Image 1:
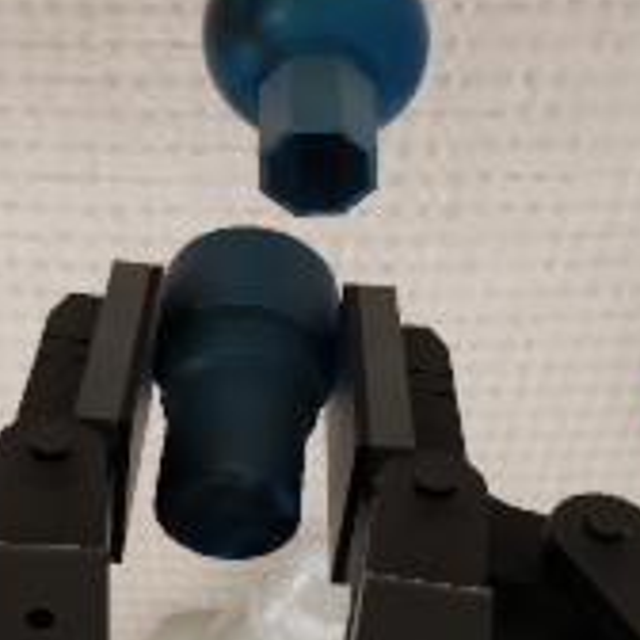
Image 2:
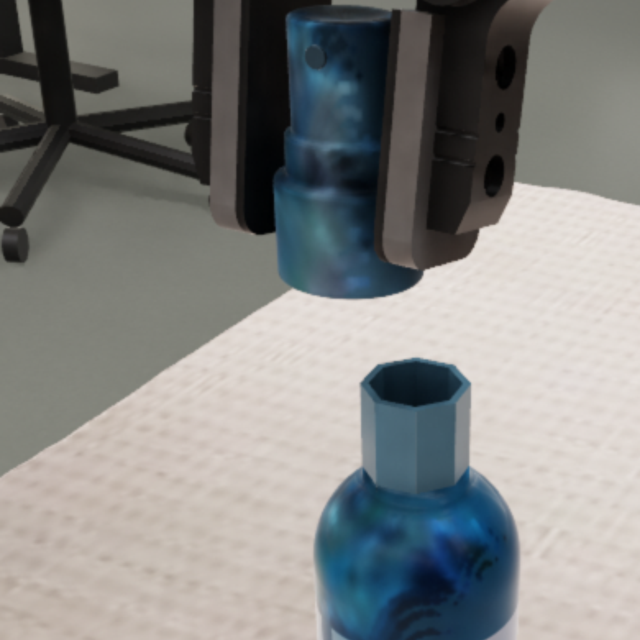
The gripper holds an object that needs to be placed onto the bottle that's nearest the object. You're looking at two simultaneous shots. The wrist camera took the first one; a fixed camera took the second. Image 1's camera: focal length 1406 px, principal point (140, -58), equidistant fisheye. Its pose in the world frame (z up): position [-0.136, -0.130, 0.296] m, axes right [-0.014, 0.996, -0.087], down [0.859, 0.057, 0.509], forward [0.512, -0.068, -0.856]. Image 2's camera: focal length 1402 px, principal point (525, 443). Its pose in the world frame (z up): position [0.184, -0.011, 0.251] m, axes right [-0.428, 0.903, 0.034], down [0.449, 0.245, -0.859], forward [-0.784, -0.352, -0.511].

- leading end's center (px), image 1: (251, 290)
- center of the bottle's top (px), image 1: (318, 171)
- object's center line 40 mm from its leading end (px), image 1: (236, 511)
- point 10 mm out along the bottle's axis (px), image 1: (319, 216)
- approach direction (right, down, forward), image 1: [0.09, -0.51, 0.86]
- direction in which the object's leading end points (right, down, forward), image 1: [0.11, -0.46, 0.88]
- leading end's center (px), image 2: (351, 275)
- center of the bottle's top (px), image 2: (416, 382)
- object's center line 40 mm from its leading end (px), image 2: (347, 25)
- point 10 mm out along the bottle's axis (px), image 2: (415, 330)
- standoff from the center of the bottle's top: 20.2 mm
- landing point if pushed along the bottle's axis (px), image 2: (355, 383)
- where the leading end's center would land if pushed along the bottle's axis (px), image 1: (255, 195)
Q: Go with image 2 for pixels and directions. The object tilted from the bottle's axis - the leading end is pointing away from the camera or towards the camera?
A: towards
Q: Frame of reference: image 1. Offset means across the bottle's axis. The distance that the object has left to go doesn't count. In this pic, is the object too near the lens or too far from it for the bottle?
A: Too far
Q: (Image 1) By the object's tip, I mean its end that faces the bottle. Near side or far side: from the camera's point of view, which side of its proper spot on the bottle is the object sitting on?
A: Far side
